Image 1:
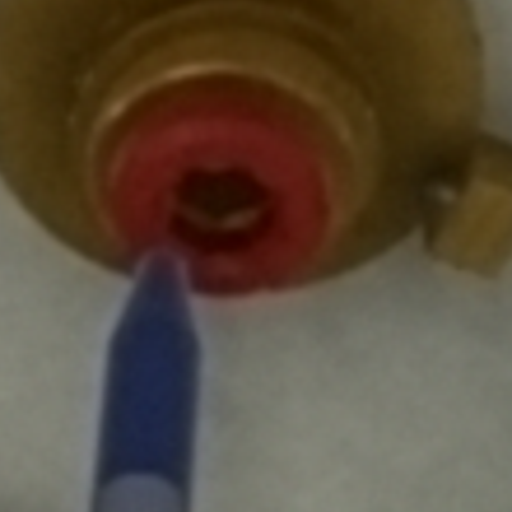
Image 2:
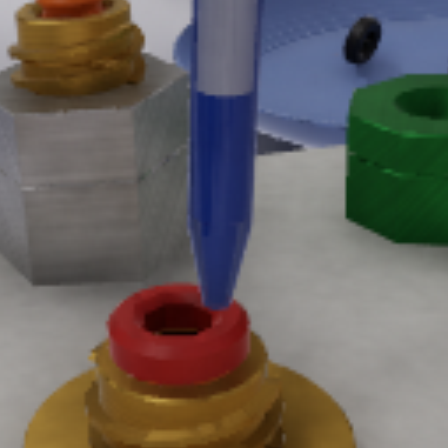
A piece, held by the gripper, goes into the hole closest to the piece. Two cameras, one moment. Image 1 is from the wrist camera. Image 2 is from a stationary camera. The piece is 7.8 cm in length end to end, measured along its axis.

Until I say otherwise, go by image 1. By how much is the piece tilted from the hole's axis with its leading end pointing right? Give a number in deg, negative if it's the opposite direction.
0

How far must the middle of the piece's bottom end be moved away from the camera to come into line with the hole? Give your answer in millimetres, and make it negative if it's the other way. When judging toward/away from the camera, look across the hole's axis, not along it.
-3

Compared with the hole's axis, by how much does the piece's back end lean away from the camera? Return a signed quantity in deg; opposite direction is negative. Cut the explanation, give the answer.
4

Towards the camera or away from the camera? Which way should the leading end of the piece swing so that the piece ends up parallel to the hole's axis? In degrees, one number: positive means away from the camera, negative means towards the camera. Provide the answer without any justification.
4
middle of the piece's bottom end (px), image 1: (162, 264)
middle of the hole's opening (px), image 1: (218, 219)
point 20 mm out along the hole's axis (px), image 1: (209, 372)
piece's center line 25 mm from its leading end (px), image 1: (143, 478)
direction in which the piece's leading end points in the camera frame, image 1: [0.07, -0.68, 0.73]
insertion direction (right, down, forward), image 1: [0.06, -0.63, 0.77]
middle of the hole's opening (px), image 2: (176, 313)
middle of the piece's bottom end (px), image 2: (216, 304)
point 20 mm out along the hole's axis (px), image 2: (169, 168)
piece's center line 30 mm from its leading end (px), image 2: (225, 69)
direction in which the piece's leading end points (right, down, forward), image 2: [0.04, 0.91, 0.41]
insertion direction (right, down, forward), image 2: [0.11, 0.90, 0.43]
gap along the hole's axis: 2 mm
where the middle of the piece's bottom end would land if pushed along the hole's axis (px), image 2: (217, 319)
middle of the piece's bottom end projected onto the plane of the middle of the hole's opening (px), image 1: (163, 248)

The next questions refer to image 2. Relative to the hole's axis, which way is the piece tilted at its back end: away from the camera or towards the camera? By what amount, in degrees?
away, 2°

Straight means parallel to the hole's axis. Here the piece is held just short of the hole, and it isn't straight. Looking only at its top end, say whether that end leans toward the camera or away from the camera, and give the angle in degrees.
Away from the camera, 2°
